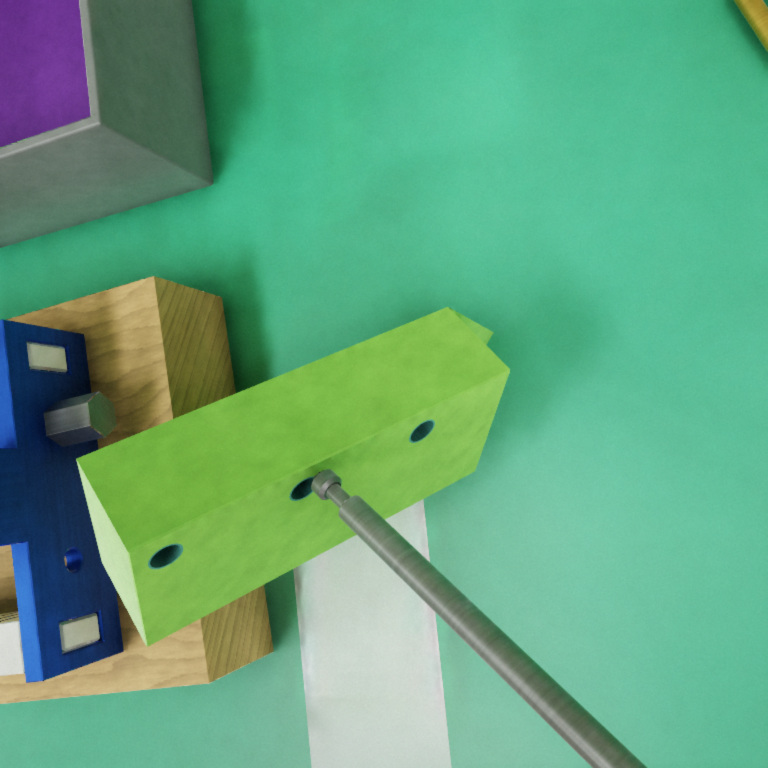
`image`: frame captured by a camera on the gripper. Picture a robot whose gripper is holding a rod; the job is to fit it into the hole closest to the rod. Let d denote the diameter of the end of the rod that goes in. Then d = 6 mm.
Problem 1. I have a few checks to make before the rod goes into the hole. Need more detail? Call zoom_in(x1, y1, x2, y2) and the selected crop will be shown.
zoom_in(270, 420, 510, 660)
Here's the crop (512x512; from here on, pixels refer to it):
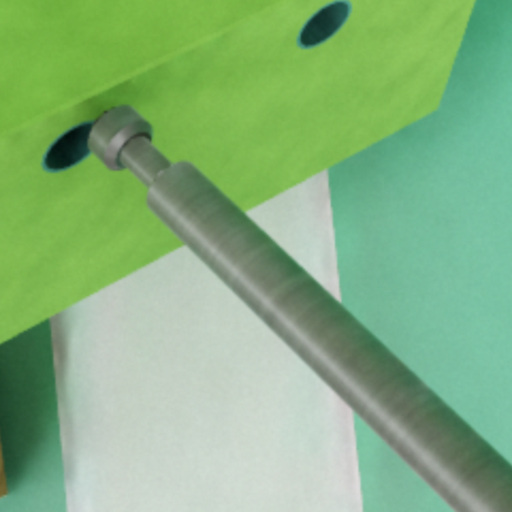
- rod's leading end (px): [107, 125]
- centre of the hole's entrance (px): [73, 146]
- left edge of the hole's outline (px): [46, 166]
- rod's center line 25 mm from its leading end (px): [271, 282]
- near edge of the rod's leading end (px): [97, 111]
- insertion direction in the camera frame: [-0.57, -0.66, 0.49]
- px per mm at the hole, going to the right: 10.0
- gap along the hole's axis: 2 mm
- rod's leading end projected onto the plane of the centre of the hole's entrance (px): [97, 111]
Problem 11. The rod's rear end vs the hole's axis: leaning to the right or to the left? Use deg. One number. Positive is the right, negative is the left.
7
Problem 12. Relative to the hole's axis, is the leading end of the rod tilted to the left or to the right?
left
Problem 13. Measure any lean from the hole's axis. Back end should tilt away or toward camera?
away
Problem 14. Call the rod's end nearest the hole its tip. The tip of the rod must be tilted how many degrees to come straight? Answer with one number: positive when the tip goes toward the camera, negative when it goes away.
+7°
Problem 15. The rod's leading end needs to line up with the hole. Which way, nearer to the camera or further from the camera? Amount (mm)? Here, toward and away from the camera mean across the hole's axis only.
further, 3 mm
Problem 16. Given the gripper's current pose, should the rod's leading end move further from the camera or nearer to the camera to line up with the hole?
further
